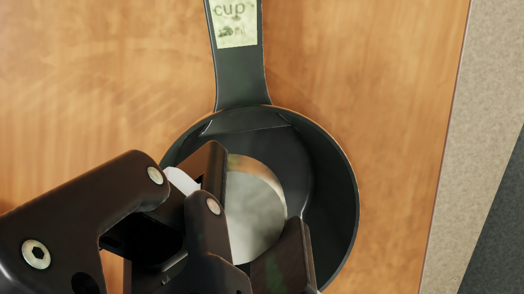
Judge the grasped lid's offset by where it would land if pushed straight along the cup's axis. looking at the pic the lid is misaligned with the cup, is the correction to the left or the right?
to the right
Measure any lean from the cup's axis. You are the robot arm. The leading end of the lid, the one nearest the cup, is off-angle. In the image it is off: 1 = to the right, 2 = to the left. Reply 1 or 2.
1
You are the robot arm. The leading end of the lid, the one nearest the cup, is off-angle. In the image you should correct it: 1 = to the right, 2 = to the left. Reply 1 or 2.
2
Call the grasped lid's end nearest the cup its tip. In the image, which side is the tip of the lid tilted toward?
Right
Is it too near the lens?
Yes
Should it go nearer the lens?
No
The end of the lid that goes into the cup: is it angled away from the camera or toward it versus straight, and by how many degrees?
Toward the camera, 6°
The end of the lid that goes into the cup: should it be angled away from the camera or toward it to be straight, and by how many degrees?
Away from the camera, 6°
